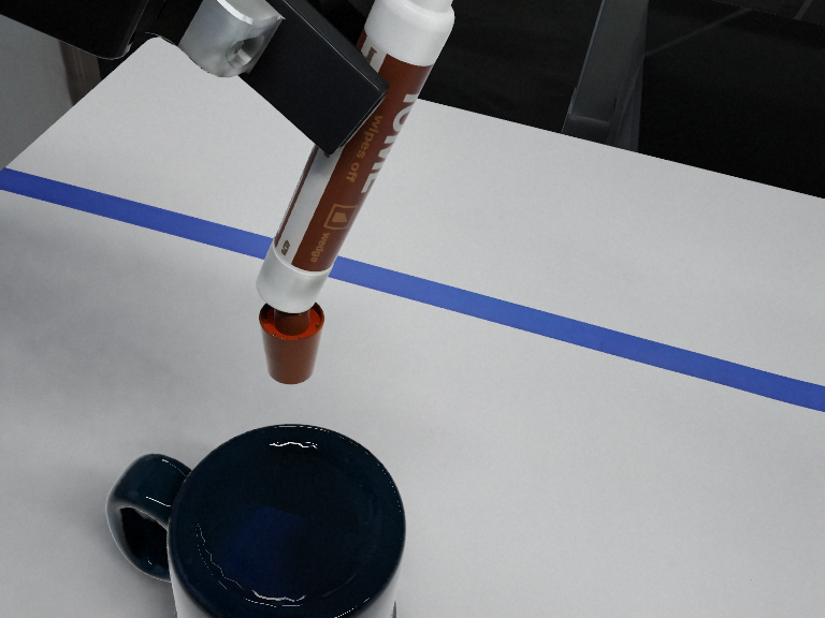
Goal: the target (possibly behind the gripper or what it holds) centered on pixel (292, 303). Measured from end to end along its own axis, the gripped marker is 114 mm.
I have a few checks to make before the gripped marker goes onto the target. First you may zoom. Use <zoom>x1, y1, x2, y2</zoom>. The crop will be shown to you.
<zoom>190, 190, 340, 340</zoom>
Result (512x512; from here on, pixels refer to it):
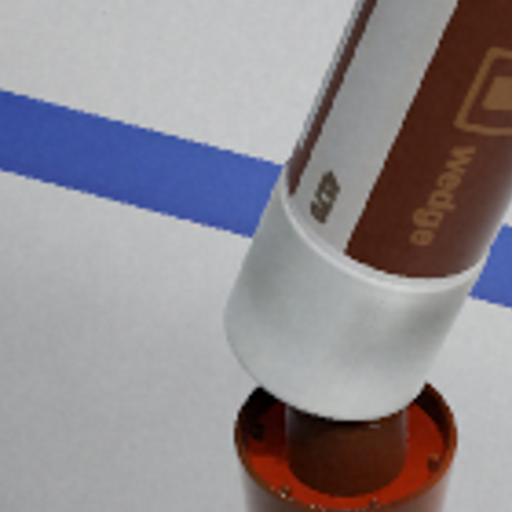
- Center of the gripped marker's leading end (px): x=325, y=342
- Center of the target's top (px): x=347, y=388
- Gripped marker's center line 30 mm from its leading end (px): x=447, y=80
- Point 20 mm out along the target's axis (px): x=351, y=211
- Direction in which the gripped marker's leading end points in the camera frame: [-0.41, 0.66, 0.63]
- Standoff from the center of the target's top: 3 mm
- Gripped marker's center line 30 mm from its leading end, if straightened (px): x=329, y=60
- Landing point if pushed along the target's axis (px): x=325, y=369
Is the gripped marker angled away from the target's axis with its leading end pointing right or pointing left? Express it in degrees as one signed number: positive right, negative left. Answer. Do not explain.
-17
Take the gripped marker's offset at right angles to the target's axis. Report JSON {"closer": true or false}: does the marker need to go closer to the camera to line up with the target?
{"closer": true}
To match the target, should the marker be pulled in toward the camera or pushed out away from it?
Pulled in
